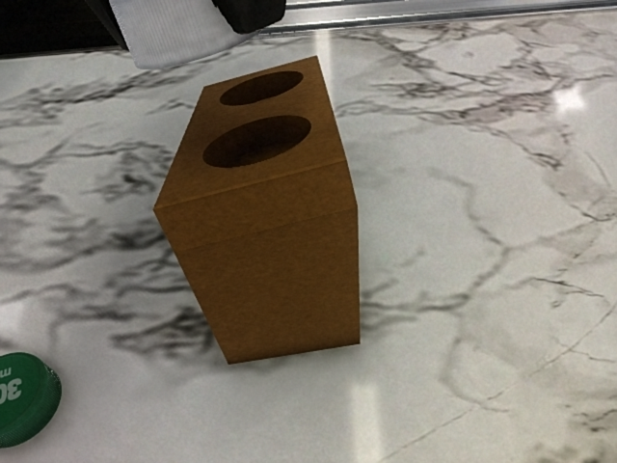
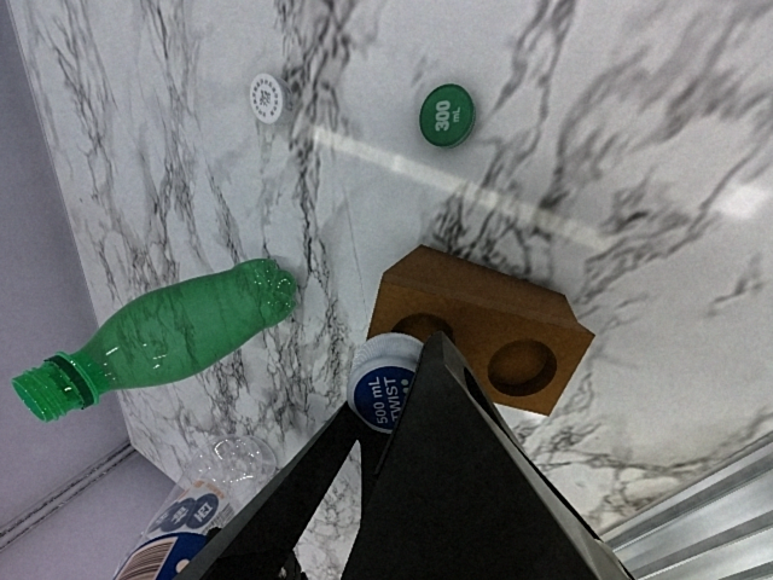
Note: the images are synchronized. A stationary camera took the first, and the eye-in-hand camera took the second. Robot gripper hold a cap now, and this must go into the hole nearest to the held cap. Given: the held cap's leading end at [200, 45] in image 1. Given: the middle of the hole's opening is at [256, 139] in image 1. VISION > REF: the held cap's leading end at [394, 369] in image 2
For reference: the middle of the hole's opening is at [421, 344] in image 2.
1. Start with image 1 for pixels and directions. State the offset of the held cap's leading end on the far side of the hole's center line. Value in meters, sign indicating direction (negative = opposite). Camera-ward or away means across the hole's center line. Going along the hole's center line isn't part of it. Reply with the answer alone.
-0.0124
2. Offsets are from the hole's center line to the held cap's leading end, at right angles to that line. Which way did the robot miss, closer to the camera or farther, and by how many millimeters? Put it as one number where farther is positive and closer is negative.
-12.4 mm
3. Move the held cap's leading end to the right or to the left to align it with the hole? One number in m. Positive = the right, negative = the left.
0.0057
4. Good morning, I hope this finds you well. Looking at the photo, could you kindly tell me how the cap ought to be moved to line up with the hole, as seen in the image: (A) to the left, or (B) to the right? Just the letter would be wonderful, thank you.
B
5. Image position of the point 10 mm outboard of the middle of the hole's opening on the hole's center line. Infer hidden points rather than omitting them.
[245, 106]
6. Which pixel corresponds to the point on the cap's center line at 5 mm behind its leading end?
[192, 23]
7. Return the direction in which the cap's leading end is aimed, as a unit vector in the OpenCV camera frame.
[0.24, 0.81, 0.53]
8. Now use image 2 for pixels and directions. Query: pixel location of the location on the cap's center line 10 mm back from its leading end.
[393, 388]
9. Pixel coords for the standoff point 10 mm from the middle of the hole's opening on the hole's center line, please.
[422, 355]
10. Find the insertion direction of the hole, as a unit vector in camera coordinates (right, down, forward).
[0.07, -0.32, 0.94]
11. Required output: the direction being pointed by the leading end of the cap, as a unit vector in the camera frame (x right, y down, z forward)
[0.06, -0.33, 0.94]
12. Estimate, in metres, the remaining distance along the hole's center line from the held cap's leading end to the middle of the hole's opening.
0.0304 m
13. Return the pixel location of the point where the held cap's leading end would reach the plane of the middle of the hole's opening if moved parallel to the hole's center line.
[396, 331]
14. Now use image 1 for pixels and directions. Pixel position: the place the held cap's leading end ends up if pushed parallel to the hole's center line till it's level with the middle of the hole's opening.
[242, 162]
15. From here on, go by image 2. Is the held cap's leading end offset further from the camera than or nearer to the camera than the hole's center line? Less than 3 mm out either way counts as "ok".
Nearer
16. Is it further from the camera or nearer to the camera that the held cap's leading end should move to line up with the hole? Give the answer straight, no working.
Further
